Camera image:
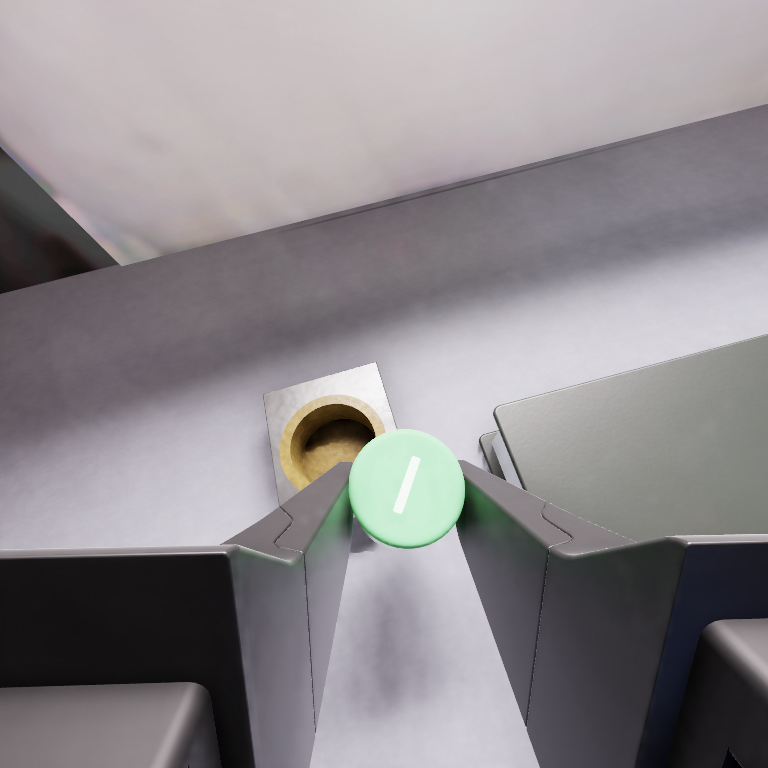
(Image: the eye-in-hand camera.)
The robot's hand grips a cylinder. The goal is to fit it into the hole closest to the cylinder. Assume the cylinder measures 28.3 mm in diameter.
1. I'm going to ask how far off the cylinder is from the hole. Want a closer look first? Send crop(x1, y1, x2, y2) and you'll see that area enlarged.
crop(240, 340, 660, 760)
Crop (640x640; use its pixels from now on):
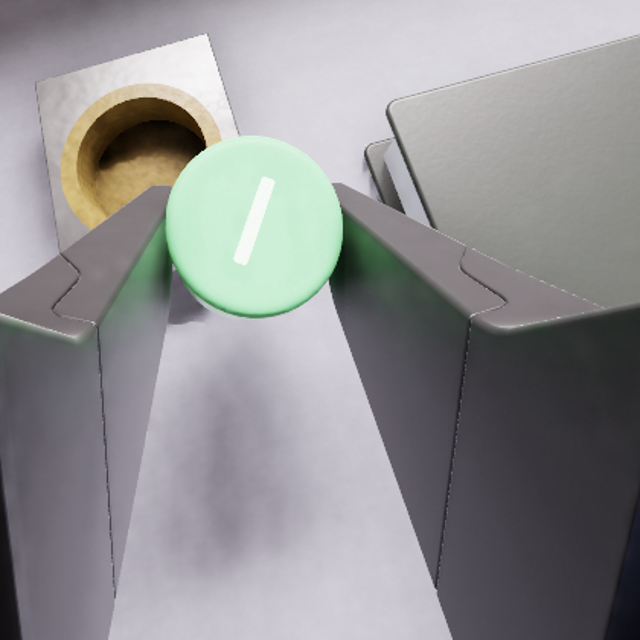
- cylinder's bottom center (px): (244, 244)
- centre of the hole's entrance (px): (141, 158)
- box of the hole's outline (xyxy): [76, 97, 207, 225]
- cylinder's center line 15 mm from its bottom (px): (249, 232)
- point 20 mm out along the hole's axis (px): (122, 131)
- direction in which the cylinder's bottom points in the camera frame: [-0.02, 0.42, 0.91]
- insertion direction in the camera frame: [0.08, 0.44, 0.90]
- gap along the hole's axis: 15 mm
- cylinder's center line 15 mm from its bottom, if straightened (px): (241, 230)
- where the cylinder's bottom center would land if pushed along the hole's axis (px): (246, 254)
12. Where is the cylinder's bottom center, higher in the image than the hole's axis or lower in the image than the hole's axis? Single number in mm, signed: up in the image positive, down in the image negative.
-23
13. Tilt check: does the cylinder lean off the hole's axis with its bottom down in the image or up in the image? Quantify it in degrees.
1.3° up
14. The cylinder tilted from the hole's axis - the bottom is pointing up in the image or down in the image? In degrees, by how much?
1.3° up
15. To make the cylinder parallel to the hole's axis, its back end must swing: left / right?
left
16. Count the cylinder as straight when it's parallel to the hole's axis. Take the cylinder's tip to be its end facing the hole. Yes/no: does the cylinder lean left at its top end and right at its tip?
no
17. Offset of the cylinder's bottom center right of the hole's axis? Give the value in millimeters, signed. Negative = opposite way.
26
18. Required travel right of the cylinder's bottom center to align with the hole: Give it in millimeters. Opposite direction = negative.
-26
